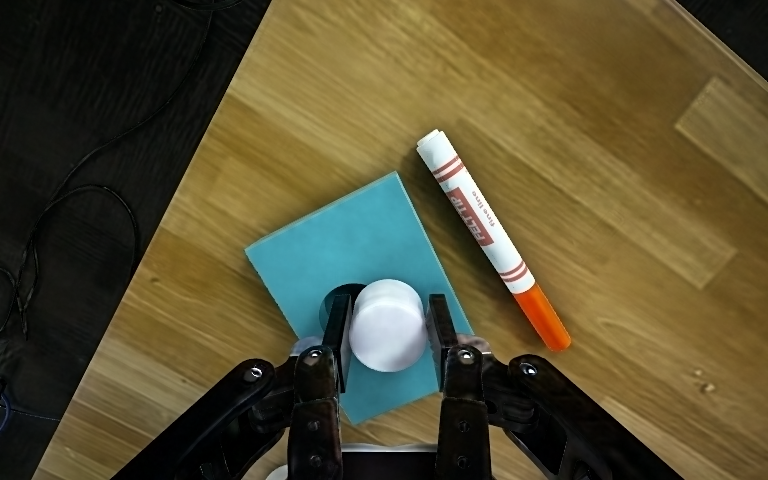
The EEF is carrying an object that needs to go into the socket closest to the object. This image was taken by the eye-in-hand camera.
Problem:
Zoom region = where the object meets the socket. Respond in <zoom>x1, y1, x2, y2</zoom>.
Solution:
<zoom>290, 210, 550, 470</zoom>
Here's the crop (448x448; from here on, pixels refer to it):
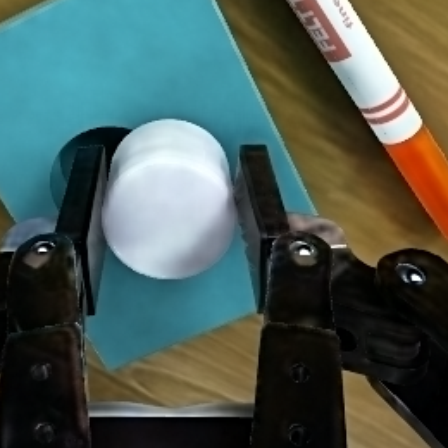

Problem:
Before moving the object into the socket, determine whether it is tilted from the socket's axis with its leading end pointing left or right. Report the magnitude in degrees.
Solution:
0.4° right

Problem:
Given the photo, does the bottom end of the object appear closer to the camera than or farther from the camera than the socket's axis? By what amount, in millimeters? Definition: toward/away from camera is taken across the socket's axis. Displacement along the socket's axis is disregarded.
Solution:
5.5 mm closer

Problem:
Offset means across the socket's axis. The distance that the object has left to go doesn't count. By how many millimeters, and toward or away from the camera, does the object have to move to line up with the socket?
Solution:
5.5 mm away from the camera.

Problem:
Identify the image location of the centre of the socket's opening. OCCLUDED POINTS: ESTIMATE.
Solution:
(112,184)

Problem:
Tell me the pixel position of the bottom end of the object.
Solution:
(169,174)

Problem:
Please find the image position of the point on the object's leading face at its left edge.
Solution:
(110,169)

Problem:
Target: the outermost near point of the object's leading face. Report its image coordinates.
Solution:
(175,119)

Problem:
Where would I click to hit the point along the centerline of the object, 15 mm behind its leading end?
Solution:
(169,200)

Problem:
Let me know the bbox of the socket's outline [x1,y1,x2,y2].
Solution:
[49, 126, 174, 240]

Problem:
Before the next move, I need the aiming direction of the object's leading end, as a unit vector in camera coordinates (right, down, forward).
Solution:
[0.02, -0.25, 0.97]

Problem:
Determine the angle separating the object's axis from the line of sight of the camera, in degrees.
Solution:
26.5

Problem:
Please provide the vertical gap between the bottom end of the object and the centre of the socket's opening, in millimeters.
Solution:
1.1

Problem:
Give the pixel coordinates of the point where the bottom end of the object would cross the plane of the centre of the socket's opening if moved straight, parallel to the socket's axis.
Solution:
(169,173)

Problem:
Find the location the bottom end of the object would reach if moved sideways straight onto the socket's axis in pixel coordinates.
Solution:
(111,186)

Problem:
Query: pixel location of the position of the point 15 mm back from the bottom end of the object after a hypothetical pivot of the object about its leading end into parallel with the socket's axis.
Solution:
(169,201)
